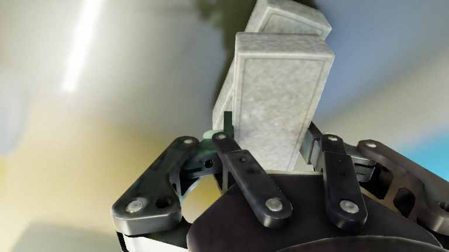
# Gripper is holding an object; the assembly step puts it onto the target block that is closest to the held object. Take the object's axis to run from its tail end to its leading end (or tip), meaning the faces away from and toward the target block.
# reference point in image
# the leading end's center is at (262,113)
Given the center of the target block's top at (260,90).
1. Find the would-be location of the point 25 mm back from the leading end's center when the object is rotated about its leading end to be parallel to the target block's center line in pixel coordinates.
(267,139)
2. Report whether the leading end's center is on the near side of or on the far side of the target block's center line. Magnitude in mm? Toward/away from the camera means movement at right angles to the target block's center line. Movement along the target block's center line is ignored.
far side, 4.2 mm
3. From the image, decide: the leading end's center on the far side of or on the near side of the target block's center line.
far side
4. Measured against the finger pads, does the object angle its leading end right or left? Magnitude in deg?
0°
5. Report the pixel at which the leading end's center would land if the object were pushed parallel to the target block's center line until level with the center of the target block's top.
(259,94)
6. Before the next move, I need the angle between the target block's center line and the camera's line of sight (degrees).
41°
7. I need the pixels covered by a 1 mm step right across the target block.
1.2
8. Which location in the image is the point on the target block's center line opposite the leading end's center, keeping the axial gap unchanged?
(263,109)
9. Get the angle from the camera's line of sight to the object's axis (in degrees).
40°
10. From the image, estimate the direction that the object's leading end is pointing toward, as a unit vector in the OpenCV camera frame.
[0.02, -0.68, 0.73]
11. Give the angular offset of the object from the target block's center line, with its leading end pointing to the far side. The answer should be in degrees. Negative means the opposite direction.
6
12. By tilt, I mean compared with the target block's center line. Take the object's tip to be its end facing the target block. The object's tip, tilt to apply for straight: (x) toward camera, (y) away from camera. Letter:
x
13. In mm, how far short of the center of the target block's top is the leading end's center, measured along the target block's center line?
22.5 mm
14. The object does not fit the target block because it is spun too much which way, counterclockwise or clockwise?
counterclockwise
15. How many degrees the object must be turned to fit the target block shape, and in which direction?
17° clockwise
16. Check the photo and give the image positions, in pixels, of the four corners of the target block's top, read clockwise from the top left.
(266,3), (335,28), (256,139), (211,131)
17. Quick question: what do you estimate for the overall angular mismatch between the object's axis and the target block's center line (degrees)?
6°
